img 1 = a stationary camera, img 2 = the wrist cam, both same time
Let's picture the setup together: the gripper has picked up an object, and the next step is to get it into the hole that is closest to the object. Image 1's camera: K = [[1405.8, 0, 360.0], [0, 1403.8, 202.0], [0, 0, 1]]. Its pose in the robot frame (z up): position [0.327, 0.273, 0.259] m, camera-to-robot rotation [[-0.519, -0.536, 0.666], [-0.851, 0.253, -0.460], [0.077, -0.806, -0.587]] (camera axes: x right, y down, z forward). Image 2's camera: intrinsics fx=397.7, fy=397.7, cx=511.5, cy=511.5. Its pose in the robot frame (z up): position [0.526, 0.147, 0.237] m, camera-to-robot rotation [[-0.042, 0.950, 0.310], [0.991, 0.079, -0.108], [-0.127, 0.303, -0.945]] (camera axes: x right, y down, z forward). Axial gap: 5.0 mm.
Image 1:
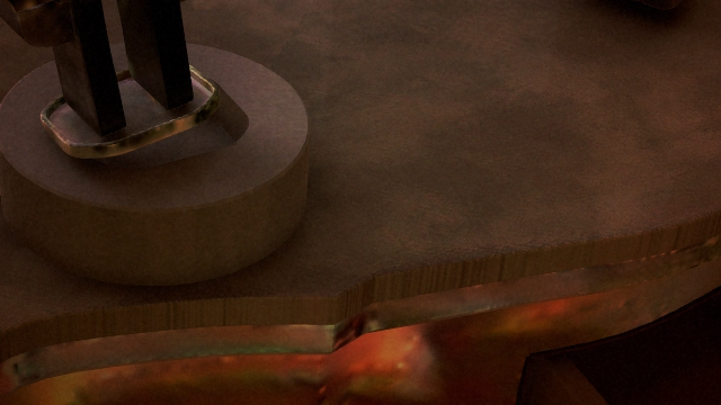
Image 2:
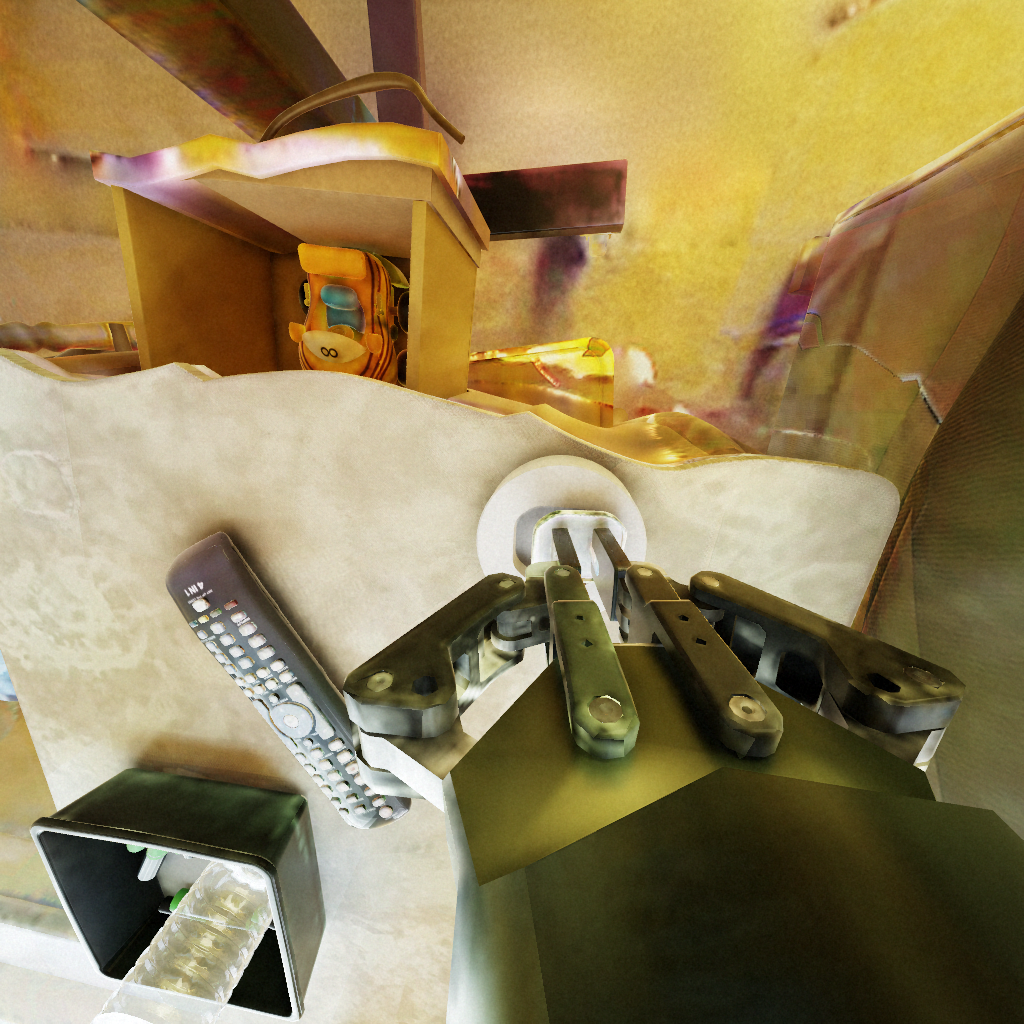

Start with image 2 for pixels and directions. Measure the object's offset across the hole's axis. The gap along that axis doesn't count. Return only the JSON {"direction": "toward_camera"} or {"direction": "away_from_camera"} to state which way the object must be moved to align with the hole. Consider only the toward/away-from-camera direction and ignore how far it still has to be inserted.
{"direction": "away_from_camera"}

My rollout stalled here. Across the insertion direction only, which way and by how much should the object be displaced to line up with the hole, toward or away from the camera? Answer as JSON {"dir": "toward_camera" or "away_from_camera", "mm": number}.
{"dir": "away_from_camera", "mm": 2.8}

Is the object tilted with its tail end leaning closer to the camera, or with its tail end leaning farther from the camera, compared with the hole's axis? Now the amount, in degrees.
farther, 11°

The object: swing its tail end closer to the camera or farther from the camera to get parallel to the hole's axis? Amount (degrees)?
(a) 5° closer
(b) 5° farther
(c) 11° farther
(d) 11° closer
d

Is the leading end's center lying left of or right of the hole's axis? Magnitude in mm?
right, 7.9 mm

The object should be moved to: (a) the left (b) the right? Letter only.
a
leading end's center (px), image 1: [132, 114]
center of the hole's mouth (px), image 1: [155, 117]
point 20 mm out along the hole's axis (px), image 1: [154, 47]
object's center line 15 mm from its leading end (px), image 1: [118, 58]
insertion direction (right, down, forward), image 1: [-0.08, 0.81, 0.59]
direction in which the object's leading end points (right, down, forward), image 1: [0.14, 0.84, 0.52]
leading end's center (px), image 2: [576, 545]
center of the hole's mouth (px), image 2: [559, 547]
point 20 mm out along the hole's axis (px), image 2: [558, 566]
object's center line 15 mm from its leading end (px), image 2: [582, 565]
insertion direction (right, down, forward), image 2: [0.13, -0.30, 0.94]
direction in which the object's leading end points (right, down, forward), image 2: [-0.01, -0.47, 0.88]
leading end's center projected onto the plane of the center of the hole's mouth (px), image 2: [576, 541]
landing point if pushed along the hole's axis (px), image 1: [132, 131]

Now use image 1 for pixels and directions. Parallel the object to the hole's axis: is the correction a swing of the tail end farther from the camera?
no

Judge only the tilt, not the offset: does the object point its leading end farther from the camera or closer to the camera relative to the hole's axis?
closer
